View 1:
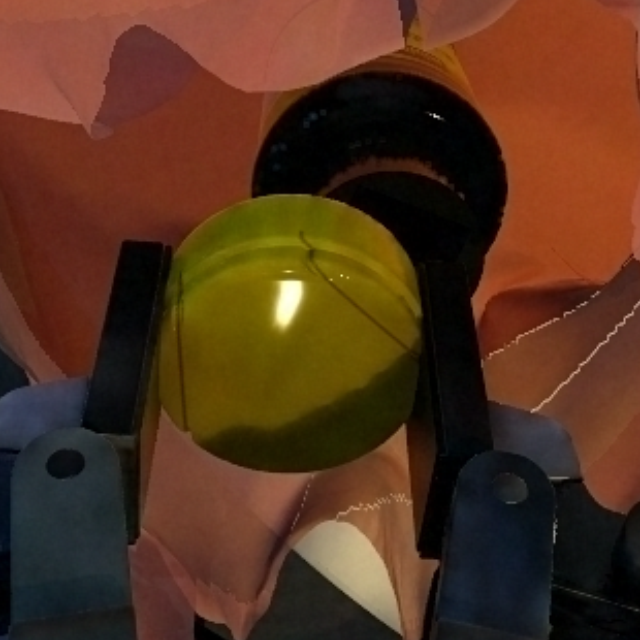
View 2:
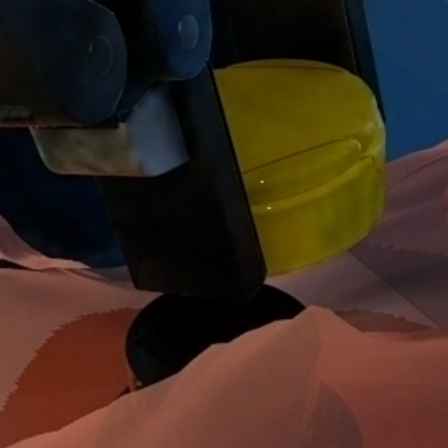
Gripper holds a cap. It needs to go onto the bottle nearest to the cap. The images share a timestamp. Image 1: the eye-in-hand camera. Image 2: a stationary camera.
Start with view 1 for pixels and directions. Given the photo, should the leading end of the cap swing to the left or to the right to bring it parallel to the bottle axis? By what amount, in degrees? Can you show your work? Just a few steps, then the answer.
Leading end at (292, 304)
10 mm back along its center line: (290, 344)
If it were straight, that would be at (291, 337)
The difference has a component of 1.6 px to the left
At about 6.83 px/mm, that's 1.6 / 6.83 = 0.2 mm
Its tail end leans asin(0.2 / 10) = 1° that way, so its leading end points to the right
Final answer: 1° left
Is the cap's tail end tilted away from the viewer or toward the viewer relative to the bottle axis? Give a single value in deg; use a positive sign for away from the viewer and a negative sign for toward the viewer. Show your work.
If it were straight, the cap would be seen about 29° from end-on
It's seen about 36° from end-on
Its tail end leans 36 - 29 = 7° away from the viewer, so its leading end points toward the viewer
Final answer: 7
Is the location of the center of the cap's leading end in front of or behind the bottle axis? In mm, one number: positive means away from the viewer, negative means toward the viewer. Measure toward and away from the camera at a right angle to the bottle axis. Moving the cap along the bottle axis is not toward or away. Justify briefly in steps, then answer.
View 1: leading end at (292, 304), bottle at (390, 259)
View 2: leading end at (260, 206), bottle at (221, 340)
Let g be the gap along the axis, d the offset away from view 1's camera, and s the offset to the right in view 1
s ≈ -16.3 mm
In view 1 it looks 4.6 mm out along the axis: 0.45 g + 0.89 d + 0.09 s = 4.6
In view 2 it looks 22.1 mm out along the axis: 0.73 g + 0.24 d - 0.64 s = 22.1
Solving: g = 16.5 mm, d = -1.5 mm
Final answer: -1.5
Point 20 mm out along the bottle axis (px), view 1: (399, 317)
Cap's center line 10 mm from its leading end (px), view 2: (253, 155)
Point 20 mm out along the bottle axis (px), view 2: (218, 248)
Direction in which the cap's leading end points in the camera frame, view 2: [0.25, 0.73, 0.63]
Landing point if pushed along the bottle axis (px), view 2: (260, 282)
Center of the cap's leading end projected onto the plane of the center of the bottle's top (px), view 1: (293, 257)
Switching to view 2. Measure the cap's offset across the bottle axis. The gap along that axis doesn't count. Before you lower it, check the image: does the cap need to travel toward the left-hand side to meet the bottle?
Yes
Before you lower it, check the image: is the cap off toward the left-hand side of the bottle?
No
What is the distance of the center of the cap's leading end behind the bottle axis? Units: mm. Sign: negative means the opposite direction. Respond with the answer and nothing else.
14.8
